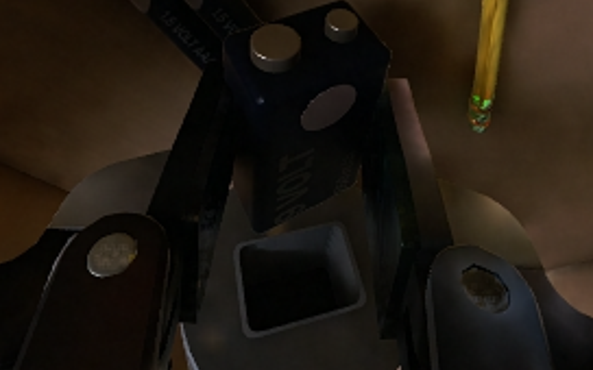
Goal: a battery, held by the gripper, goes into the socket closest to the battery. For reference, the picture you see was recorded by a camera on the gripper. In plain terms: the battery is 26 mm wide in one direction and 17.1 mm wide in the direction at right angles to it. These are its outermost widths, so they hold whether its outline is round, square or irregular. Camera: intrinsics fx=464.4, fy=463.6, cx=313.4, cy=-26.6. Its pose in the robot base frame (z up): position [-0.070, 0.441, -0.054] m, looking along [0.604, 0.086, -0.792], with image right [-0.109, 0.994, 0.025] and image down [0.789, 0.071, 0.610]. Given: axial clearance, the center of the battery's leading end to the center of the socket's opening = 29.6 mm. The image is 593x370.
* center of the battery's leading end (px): (292,178)
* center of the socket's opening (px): (298,274)
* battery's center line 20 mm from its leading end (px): (298,127)
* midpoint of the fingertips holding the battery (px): (303,104)
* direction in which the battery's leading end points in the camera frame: [-0.09, 0.79, 0.60]
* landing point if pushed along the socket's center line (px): (283,236)
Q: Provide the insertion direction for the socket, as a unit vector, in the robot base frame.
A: [1.00, 0.00, 0.00]
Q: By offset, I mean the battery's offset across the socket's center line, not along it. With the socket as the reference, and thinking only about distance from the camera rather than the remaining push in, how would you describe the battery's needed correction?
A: Closer to the camera
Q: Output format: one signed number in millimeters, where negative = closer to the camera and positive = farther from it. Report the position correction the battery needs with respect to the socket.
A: -8.1
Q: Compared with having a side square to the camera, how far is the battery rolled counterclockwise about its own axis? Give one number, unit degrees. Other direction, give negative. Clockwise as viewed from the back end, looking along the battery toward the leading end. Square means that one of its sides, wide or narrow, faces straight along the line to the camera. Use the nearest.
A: 34
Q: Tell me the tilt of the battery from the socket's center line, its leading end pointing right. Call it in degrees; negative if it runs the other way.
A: 1
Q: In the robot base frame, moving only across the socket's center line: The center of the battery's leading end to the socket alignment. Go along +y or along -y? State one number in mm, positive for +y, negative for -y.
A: 4.1
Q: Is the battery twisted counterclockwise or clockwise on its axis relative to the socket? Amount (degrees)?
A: 14° counterclockwise
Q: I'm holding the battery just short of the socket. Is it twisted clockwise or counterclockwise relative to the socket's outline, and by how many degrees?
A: Counterclockwise, 14 degrees.
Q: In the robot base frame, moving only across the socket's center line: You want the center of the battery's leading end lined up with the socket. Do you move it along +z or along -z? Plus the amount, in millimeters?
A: 9.0 mm +z
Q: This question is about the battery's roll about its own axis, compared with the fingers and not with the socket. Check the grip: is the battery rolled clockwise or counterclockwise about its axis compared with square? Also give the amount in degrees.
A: 31° counterclockwise
